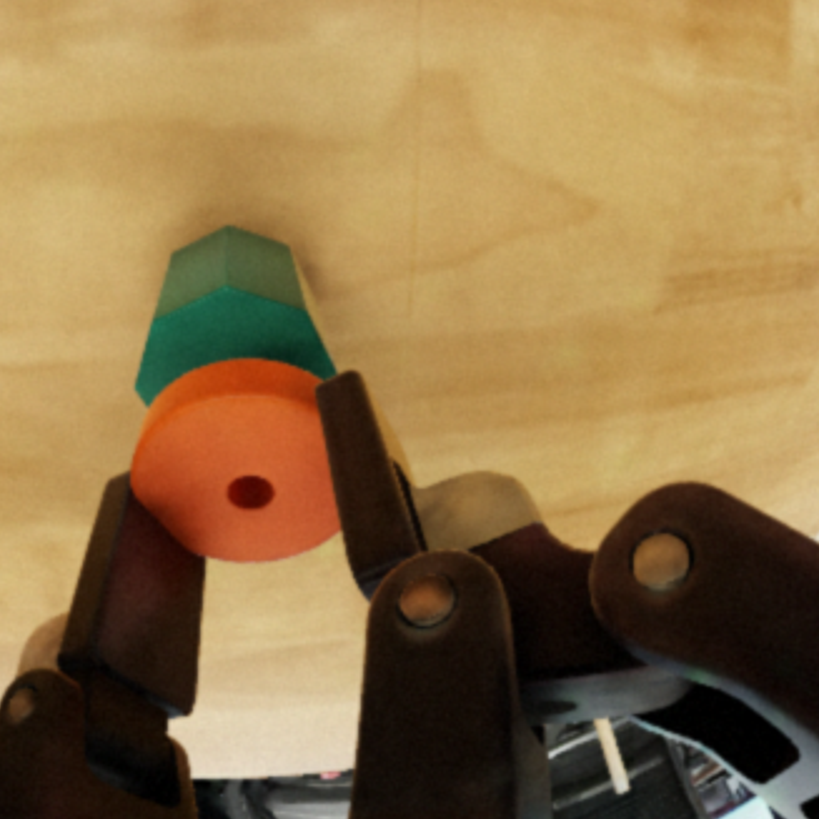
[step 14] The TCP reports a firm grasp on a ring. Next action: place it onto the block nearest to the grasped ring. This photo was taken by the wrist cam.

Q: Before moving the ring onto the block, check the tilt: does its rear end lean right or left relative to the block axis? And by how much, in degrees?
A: 2 deg left

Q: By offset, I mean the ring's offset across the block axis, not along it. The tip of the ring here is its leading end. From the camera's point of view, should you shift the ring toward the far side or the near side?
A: The near side

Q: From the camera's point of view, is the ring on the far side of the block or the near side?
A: The far side

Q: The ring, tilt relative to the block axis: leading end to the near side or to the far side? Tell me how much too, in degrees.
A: 1 deg to the far side

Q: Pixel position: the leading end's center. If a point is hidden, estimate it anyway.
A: [249, 451]

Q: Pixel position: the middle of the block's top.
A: [234, 383]

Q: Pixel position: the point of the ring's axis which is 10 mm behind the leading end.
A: [248, 492]

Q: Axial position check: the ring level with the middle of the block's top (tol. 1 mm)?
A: no

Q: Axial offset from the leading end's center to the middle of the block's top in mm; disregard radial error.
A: 18 mm

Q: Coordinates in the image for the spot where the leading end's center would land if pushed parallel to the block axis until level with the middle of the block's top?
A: [246, 392]

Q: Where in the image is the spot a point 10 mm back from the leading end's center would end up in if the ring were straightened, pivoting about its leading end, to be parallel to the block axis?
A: [251, 492]
